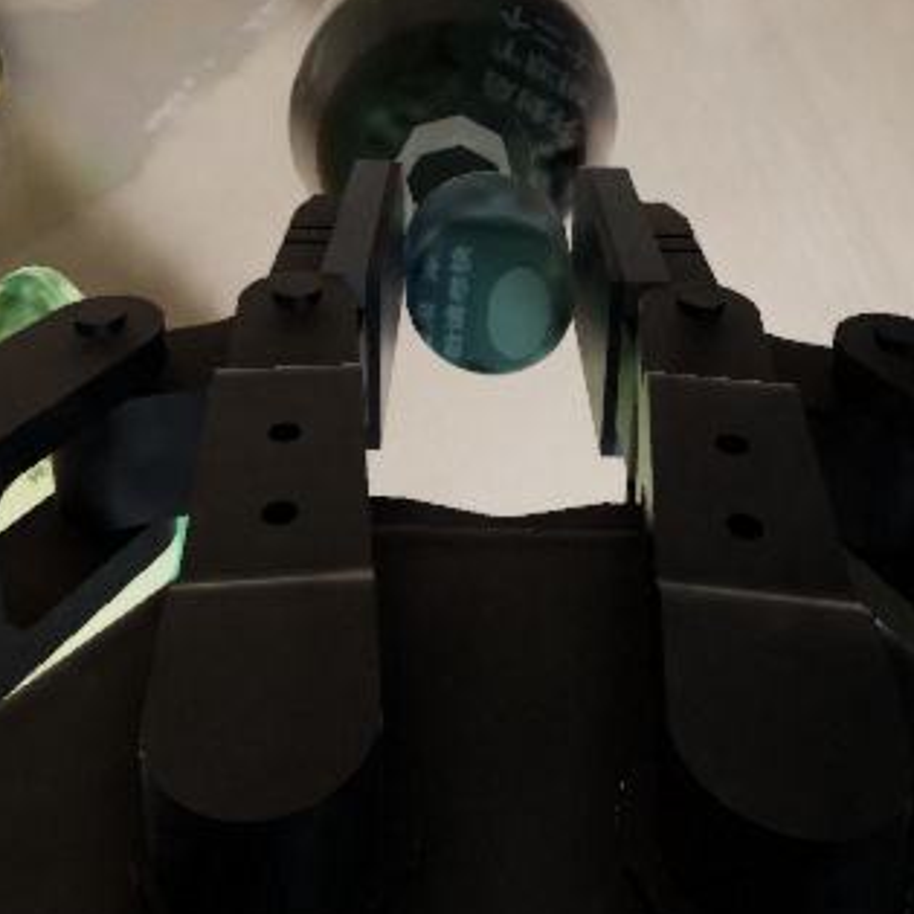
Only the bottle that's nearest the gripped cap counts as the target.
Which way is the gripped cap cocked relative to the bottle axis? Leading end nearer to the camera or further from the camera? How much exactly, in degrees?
Nearer, 4°

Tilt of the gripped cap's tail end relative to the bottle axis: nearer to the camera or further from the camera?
Further

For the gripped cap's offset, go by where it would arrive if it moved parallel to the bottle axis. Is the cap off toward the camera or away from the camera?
away from the camera

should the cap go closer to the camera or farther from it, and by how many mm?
closer to the camera, 3.2 mm

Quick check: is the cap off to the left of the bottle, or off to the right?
It's off to the right.

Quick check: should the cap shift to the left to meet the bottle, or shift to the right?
It should shift to the left.

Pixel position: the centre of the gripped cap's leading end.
(487, 248)

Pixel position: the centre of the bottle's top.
(453, 196)

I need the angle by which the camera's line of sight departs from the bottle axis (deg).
20°

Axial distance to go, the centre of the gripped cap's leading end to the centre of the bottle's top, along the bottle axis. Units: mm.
13.9 mm

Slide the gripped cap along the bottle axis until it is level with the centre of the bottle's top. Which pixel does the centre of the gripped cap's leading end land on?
(484, 214)
